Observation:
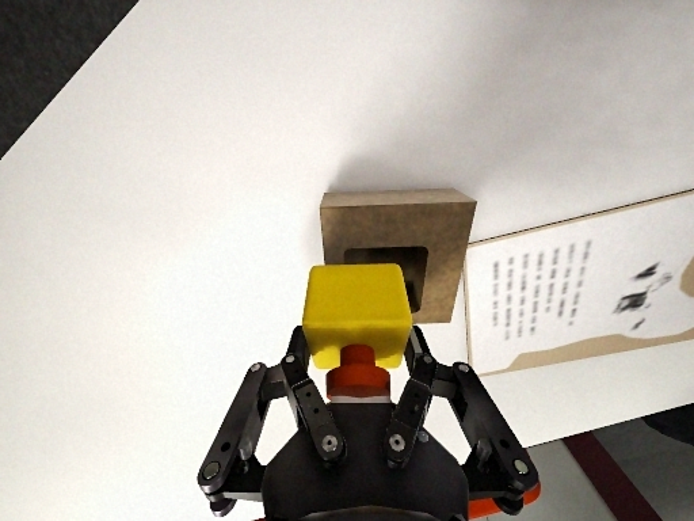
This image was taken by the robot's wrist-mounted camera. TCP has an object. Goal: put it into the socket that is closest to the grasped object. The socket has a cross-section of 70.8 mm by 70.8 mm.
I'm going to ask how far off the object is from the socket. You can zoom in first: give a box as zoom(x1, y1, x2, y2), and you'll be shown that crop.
zoom(210, 170, 490, 450)
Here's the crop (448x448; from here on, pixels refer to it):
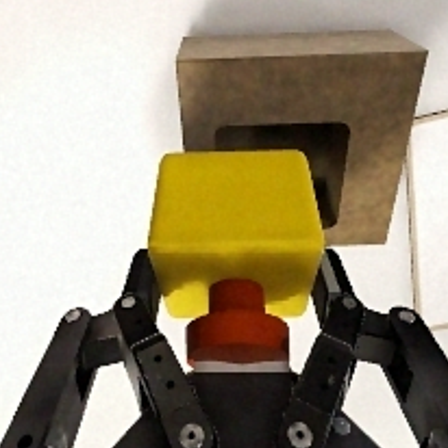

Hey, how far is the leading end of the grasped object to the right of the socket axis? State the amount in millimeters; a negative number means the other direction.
-26

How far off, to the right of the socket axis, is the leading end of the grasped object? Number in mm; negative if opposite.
-26

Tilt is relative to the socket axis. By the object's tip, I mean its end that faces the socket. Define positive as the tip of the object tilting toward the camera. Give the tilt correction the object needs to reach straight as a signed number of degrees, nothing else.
-16

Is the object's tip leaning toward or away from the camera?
It's leaning toward the camera.

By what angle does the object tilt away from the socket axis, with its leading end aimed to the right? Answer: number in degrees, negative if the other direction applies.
3

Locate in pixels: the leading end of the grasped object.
(233, 191)

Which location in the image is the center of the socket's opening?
(279, 181)

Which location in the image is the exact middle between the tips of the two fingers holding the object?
(233, 243)

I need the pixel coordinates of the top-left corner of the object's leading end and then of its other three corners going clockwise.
(164, 150), (301, 147), (289, 225), (179, 227)

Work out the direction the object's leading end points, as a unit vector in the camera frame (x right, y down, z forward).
[0.00, -0.70, 0.71]

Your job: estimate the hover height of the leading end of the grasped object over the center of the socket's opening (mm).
9 mm

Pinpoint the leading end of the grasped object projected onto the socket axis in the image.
(282, 190)

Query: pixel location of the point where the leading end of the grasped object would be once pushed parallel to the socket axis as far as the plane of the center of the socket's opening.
(232, 182)

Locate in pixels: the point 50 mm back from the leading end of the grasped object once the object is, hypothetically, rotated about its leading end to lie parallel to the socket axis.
(237, 260)
